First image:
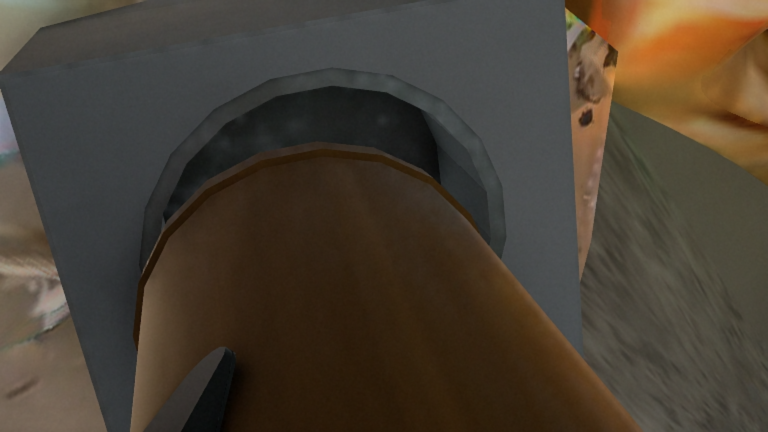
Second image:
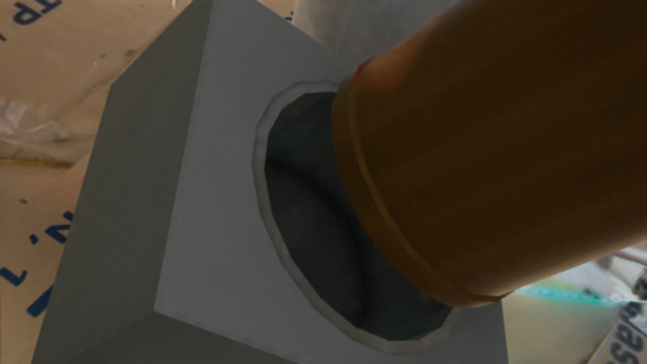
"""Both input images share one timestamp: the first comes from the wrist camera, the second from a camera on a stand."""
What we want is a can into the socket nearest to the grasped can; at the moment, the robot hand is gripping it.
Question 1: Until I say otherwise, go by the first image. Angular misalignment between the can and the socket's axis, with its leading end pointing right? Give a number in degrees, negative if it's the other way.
1
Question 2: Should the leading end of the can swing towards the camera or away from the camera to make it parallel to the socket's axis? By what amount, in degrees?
0°
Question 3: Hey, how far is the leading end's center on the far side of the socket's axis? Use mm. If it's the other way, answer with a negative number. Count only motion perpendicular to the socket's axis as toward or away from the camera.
4
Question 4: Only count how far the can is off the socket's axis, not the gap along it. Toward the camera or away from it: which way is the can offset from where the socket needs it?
Away
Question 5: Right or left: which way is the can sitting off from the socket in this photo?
left
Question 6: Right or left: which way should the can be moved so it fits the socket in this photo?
right
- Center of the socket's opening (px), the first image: [331, 250]
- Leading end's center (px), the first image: [316, 304]
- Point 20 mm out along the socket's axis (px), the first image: [348, 290]
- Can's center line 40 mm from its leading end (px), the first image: [350, 415]
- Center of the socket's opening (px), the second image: [372, 209]
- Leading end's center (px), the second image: [424, 182]
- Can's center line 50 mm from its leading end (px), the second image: [595, 91]
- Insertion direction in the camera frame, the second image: [-0.66, 0.41, 0.62]
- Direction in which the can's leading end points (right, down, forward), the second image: [-0.68, 0.41, 0.61]
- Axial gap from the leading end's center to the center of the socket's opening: 13 mm
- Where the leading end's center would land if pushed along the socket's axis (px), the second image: [388, 202]
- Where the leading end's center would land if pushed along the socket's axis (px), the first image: [307, 278]
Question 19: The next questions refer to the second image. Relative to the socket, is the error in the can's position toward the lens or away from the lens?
Away from the lens
